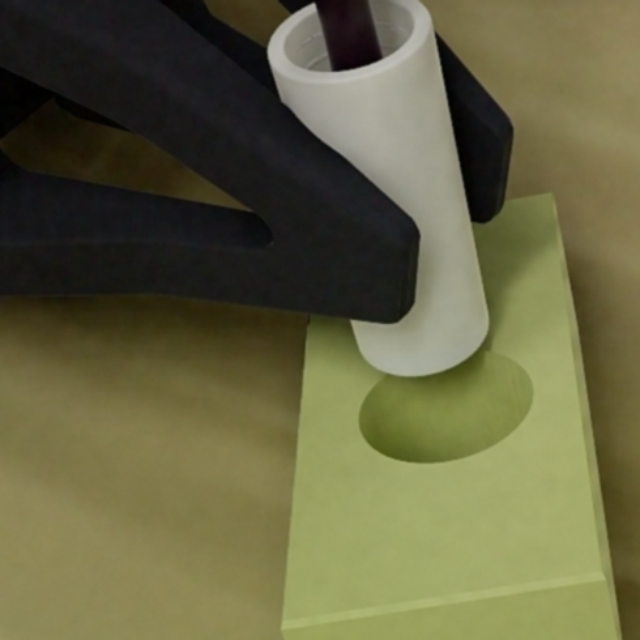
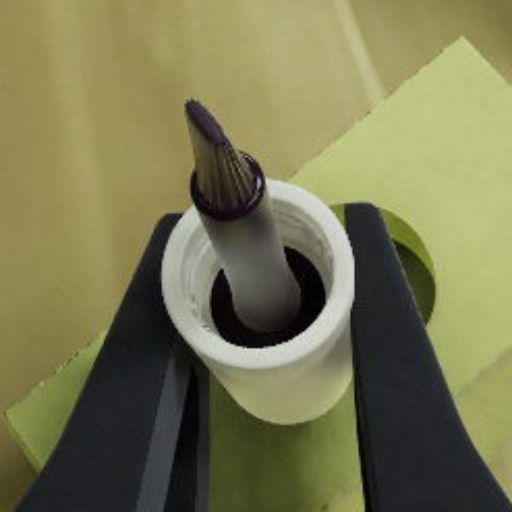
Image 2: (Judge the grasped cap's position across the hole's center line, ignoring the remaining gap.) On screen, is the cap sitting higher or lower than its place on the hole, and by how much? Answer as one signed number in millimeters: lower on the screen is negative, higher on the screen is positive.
-8 mm
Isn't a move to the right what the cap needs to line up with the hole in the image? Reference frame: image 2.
Yes
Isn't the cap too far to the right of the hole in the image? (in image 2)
No
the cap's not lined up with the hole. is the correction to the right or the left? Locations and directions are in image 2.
to the right
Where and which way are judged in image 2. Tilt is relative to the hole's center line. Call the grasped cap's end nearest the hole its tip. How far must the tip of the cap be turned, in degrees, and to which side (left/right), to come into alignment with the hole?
4 degrees, right
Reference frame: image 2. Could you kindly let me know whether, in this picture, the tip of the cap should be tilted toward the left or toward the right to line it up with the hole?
The tip should be tilted toward the right.
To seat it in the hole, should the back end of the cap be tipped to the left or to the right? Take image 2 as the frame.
left
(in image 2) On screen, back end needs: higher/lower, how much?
Lower, 4°
